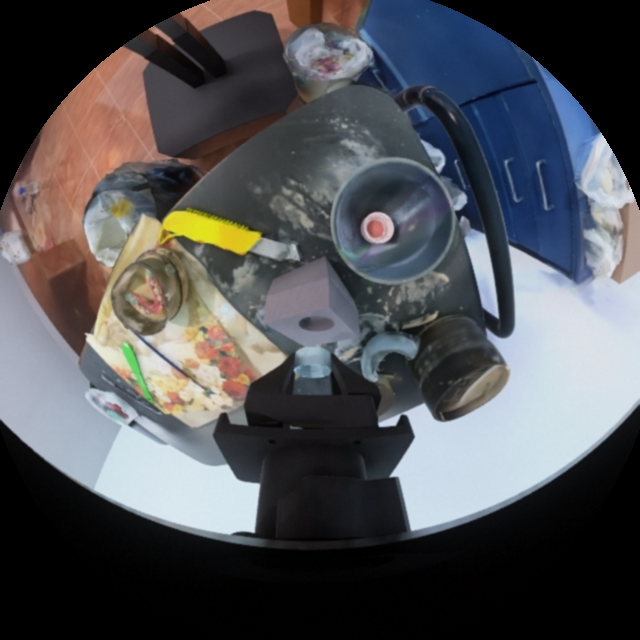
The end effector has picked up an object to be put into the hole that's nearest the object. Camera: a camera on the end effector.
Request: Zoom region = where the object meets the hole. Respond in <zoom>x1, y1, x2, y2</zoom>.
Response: <zoom>250, 290, 350, 390</zoom>
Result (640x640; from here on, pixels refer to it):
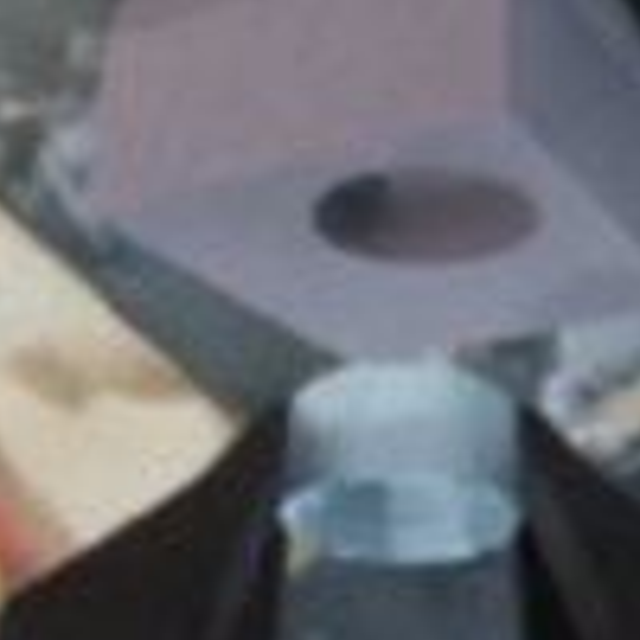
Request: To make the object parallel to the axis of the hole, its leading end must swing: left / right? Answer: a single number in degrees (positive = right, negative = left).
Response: 0
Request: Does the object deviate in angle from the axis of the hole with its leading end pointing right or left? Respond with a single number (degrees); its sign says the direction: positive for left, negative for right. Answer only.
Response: 0
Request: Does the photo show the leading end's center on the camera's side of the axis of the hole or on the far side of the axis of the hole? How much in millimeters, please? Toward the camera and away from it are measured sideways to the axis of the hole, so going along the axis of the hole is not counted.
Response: Can't tell exactly from this view: probably between 13.0 mm to the camera's side and 3.0 mm to the camera's side. A closer look or another angle would help.
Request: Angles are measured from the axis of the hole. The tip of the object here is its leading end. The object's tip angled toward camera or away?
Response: away
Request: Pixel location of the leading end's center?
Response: [402, 410]
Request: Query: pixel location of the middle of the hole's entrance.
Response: [425, 220]
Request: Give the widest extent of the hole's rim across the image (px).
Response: 230
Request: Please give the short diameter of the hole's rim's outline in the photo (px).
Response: 96
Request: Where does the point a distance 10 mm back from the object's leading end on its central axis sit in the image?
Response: [402, 478]
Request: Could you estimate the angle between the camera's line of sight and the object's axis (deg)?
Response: 64
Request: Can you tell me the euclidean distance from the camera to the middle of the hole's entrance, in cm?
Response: 21.7 cm
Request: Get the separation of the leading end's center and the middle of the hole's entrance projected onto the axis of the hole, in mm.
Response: 30.8
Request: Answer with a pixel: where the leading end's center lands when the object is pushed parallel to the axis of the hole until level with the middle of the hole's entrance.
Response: [405, 203]
